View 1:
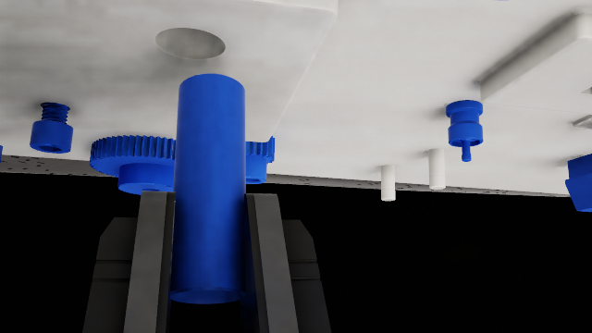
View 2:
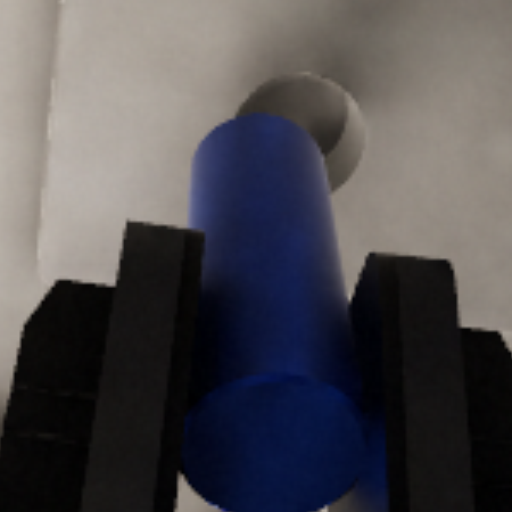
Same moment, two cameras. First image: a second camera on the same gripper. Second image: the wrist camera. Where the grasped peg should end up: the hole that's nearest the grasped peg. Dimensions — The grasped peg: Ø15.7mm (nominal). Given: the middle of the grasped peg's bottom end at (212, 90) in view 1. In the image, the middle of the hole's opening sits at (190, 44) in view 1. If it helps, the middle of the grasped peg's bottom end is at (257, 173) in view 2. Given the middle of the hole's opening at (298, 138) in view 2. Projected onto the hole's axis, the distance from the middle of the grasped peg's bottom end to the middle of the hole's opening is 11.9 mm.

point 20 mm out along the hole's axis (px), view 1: (184, 122)
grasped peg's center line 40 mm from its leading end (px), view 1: (208, 253)
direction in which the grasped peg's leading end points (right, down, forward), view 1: [-0.04, -0.91, 0.41]
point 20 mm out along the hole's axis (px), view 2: (320, 186)
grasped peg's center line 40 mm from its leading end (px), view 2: (269, 386)
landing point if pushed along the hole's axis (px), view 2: (250, 146)
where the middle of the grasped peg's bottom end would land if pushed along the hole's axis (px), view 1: (215, 44)
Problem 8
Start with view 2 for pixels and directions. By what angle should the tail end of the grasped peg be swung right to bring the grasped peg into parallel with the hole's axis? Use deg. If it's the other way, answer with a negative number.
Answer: 7
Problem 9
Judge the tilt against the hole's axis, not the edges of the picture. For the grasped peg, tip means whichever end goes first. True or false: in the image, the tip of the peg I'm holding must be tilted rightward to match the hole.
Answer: False
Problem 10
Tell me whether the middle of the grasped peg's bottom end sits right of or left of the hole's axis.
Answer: left
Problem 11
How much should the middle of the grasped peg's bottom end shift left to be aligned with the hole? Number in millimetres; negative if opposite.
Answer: -6.1
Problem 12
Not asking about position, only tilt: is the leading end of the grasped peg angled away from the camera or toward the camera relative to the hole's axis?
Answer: toward
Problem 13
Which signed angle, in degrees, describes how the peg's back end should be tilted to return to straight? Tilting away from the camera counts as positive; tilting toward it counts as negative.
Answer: -9°
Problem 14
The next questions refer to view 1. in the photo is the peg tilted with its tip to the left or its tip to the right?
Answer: left
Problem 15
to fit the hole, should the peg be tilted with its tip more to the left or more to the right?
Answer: right
